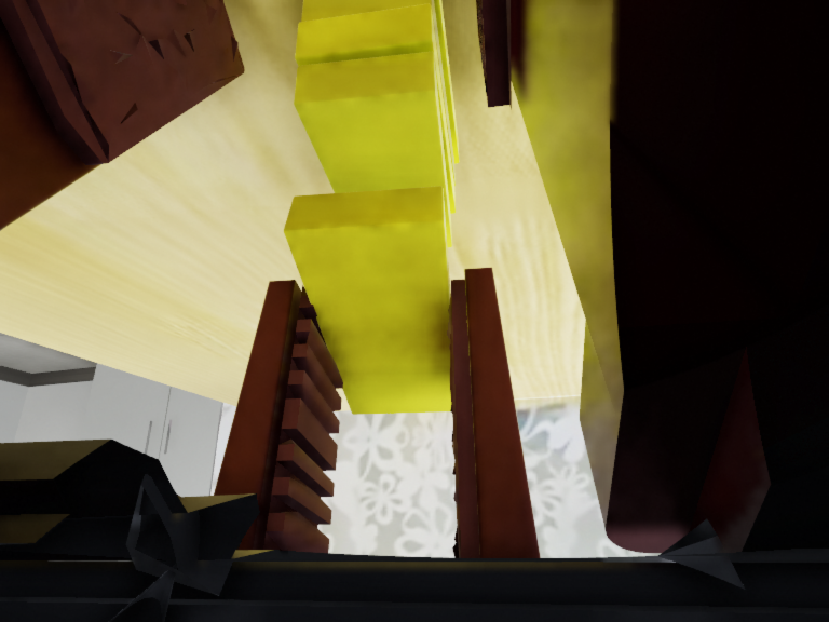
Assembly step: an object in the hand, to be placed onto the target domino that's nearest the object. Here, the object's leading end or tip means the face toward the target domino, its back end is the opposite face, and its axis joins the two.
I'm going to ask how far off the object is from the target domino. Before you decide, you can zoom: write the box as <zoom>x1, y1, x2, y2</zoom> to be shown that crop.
<zoom>170, 0, 630, 460</zoom>
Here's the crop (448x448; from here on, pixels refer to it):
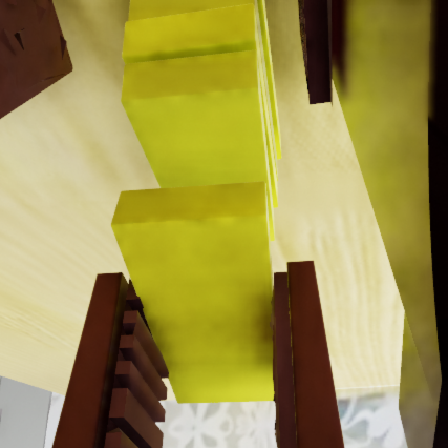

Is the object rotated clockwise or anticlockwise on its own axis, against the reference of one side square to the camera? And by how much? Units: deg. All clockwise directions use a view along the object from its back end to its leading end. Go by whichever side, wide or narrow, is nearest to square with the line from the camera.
anticlockwise, 11°

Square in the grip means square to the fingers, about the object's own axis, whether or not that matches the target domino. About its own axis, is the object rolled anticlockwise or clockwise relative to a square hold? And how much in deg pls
clockwise, 1°

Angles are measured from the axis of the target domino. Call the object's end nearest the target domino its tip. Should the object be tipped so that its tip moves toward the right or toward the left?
Its tip should move toward the left.

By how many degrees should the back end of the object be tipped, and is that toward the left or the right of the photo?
3°, toward the right.

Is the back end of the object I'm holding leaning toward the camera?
Yes.

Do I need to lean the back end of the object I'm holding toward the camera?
No.

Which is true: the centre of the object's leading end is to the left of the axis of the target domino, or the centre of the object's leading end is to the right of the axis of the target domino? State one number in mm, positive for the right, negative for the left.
+0.3

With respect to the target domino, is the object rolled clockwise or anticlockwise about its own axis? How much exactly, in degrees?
clockwise, 1°

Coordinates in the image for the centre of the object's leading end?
(214, 296)

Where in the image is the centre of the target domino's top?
(214, 186)

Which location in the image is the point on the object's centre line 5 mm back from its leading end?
(212, 319)

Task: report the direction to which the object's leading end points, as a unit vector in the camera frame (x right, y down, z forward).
[0.03, -0.75, 0.66]

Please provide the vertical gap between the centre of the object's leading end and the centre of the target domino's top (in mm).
21.6 mm

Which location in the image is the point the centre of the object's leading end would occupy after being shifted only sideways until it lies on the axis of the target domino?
(212, 295)

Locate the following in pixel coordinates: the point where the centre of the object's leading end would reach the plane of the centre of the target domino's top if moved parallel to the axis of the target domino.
(215, 188)
